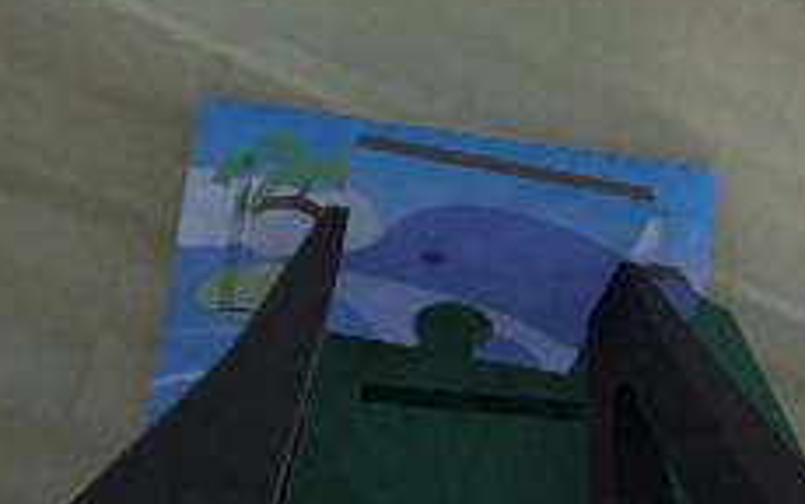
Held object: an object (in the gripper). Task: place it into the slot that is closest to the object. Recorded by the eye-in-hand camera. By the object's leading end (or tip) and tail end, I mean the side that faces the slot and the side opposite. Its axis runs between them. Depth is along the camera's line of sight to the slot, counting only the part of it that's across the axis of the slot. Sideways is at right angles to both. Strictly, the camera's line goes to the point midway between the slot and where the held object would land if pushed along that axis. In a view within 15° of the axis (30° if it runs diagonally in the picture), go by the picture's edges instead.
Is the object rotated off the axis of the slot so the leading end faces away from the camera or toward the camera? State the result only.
Away
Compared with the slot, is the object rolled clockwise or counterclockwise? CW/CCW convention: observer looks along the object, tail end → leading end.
Clockwise
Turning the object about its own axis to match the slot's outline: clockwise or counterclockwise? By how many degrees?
Counterclockwise, 6°
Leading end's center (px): (444, 344)
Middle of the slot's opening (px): (554, 409)
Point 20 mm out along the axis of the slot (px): (594, 333)
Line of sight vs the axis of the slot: 39°
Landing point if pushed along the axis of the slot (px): (428, 386)
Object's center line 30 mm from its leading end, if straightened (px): (494, 206)
